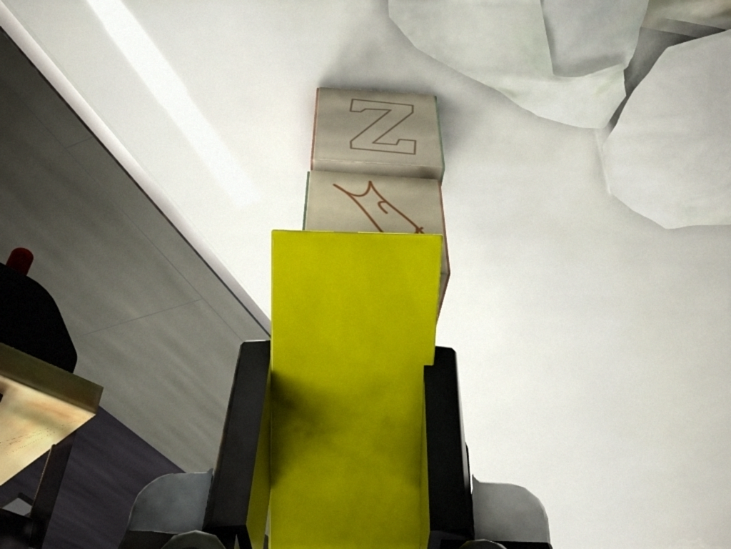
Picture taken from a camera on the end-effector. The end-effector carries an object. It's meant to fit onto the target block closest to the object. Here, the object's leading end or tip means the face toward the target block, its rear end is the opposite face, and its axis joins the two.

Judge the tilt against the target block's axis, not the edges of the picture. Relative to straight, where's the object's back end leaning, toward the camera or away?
It's leaning toward the camera.
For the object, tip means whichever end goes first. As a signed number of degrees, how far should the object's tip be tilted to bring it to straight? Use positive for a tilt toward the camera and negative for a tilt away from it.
+9.8°
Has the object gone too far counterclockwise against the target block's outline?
Yes
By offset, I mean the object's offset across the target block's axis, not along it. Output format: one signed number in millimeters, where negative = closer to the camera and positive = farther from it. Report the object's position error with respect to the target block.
-2.3
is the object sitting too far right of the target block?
no
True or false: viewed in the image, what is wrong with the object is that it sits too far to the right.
False
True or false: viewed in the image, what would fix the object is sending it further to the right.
True
